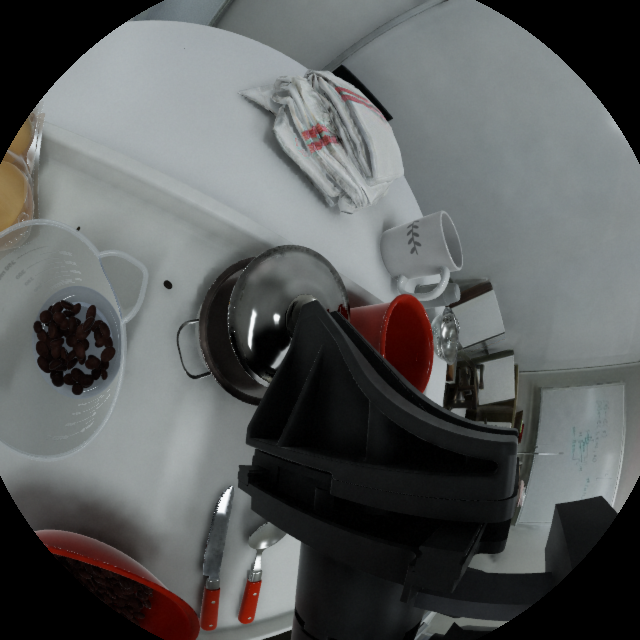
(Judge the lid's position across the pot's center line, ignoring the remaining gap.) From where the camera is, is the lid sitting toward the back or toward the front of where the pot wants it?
back
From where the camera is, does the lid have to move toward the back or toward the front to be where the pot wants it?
front
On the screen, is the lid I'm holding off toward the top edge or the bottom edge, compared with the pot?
top
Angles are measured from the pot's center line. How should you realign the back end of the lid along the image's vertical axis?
Tilt it up
